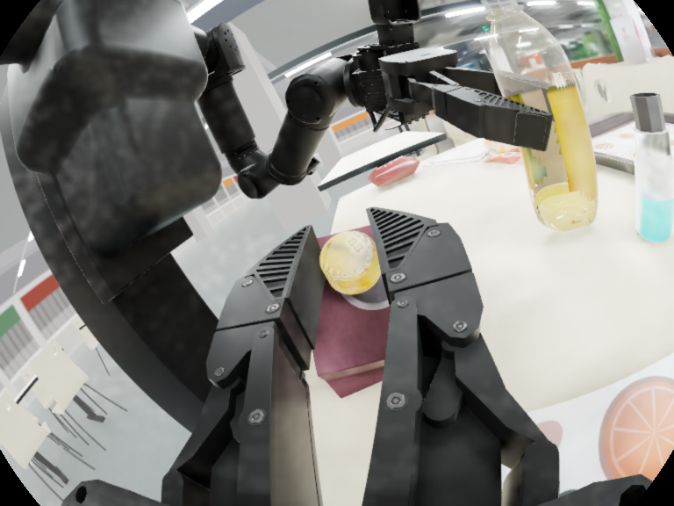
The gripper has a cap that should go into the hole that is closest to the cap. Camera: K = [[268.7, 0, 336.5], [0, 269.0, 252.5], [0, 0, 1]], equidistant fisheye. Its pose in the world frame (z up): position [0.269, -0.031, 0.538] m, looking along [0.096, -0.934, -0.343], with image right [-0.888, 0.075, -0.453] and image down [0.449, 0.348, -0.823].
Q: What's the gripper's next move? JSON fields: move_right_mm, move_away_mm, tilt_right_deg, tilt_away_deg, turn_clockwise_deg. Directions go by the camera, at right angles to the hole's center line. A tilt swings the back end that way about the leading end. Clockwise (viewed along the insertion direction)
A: {"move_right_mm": 10.0, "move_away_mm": -1.2, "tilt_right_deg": 9, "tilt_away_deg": -2, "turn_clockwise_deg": 0}
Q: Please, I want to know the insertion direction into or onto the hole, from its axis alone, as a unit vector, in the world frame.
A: [0.22, -0.59, -0.77]
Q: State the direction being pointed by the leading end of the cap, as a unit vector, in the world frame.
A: [0.08, -0.53, -0.84]
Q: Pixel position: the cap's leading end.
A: (354, 269)
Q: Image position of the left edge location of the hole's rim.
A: (343, 278)
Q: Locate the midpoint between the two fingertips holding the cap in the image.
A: (345, 239)
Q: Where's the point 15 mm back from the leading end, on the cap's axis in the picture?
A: (347, 254)
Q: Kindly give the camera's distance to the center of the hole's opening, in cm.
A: 15.4 cm
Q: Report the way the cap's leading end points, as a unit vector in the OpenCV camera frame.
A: [0.27, 0.55, 0.79]
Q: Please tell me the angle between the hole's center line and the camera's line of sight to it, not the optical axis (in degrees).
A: 27 degrees
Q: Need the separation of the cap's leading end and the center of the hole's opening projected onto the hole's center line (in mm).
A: 7.1 mm
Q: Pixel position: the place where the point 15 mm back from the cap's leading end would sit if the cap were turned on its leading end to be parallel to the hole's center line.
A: (352, 255)
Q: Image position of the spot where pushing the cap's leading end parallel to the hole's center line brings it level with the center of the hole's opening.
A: (354, 275)
